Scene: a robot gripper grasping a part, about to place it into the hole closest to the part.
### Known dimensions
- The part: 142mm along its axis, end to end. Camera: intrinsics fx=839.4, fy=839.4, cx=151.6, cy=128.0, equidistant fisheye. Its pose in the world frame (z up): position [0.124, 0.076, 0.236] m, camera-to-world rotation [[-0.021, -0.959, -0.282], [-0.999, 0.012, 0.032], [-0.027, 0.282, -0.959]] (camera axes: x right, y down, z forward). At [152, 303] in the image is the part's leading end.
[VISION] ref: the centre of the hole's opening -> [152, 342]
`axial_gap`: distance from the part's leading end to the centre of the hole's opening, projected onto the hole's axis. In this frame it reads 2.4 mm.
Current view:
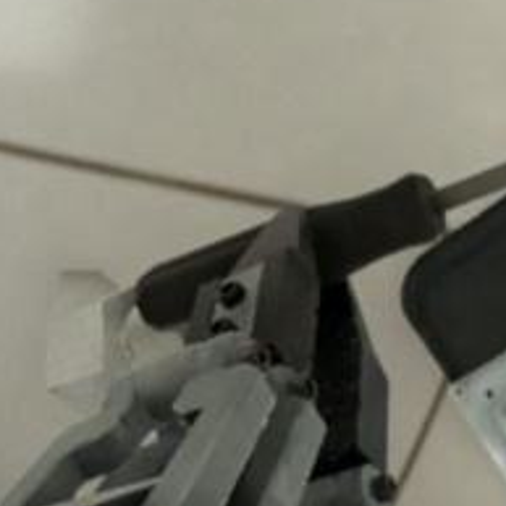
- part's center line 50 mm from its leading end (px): [314, 247]
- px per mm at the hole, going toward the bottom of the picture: 3.8
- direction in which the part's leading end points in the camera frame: [-0.73, 0.37, 0.58]
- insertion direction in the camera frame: [-0.60, 0.41, 0.69]
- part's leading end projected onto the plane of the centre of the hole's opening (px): [147, 306]

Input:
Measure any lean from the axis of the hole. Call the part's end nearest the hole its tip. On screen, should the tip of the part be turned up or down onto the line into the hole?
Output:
down

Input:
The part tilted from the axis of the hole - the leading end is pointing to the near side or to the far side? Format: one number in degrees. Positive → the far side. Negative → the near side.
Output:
-10

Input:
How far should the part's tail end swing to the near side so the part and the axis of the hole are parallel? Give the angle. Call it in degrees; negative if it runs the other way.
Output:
+10

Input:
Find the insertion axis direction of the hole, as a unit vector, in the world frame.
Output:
[-0.57, 0.62, -0.53]

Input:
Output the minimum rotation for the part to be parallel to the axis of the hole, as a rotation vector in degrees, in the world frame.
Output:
[-7, -1, 7]

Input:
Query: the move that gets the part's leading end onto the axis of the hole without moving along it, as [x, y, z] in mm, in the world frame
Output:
[-7.4, -1.5, 6.2]

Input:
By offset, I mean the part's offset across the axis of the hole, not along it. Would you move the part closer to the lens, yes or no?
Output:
Yes

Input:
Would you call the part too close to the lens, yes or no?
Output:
No
